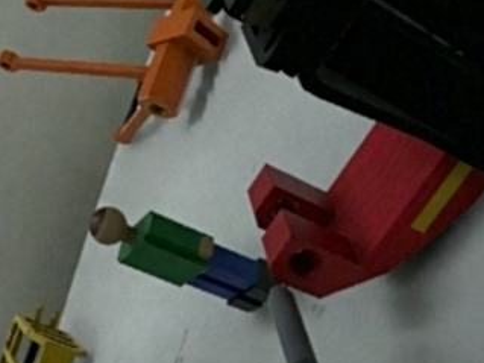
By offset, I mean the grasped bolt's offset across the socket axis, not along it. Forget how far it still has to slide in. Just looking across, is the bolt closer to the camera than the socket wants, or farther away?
farther away
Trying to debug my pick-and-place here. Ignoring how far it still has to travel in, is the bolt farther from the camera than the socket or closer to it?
Farther
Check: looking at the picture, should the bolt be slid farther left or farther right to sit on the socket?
Farther right
